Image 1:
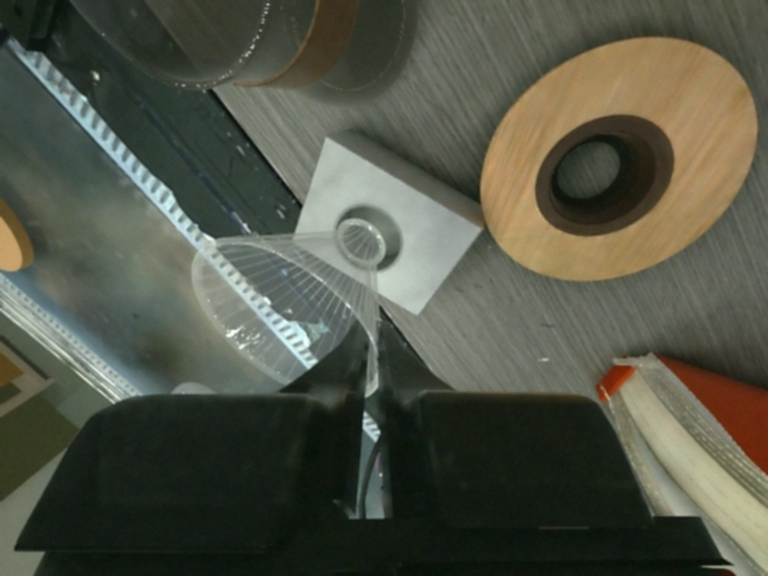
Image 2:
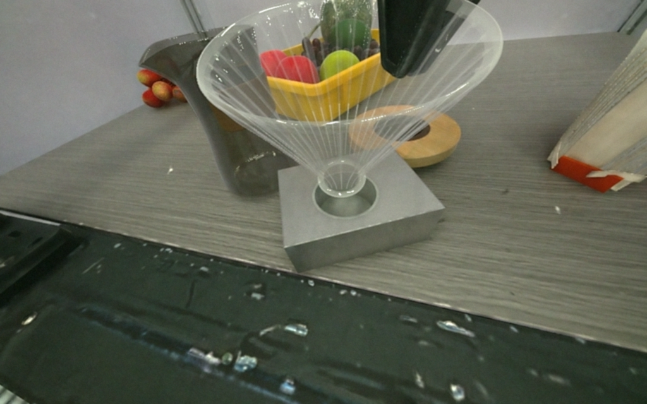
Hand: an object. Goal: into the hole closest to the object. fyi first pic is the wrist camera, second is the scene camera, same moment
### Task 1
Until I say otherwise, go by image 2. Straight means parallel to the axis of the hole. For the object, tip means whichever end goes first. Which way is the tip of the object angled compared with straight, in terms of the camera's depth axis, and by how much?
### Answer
Away from the camera, 11°
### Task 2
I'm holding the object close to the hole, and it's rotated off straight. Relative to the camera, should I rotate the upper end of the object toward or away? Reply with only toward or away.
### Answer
away
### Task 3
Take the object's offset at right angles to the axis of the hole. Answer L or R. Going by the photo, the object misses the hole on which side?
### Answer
L
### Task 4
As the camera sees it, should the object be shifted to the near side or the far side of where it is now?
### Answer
the near side
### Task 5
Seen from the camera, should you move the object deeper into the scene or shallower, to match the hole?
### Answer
Shallower
